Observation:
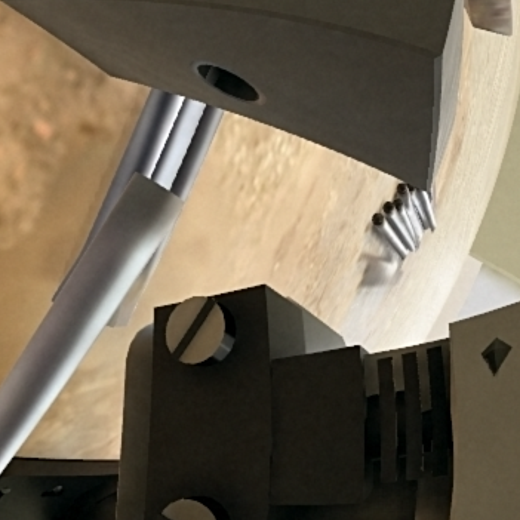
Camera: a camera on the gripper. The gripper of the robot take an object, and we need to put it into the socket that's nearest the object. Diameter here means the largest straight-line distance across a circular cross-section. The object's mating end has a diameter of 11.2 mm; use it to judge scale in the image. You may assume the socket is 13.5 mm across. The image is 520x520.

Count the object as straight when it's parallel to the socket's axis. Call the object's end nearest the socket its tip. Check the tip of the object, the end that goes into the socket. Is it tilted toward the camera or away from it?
Away from it
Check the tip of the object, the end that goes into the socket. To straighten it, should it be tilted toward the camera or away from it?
Toward the camera
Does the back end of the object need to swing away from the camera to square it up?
Yes
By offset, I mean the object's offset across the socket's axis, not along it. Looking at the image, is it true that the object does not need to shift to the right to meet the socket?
No
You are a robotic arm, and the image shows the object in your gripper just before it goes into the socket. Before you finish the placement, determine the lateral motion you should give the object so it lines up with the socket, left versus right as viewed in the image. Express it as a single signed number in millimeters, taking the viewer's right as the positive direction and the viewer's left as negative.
+2.5 mm
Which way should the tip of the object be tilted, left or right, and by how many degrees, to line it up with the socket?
Left, 3.8 degrees
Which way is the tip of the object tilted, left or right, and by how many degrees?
Right, 3.8 degrees
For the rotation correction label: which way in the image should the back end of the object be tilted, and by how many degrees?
Right, 3.8°
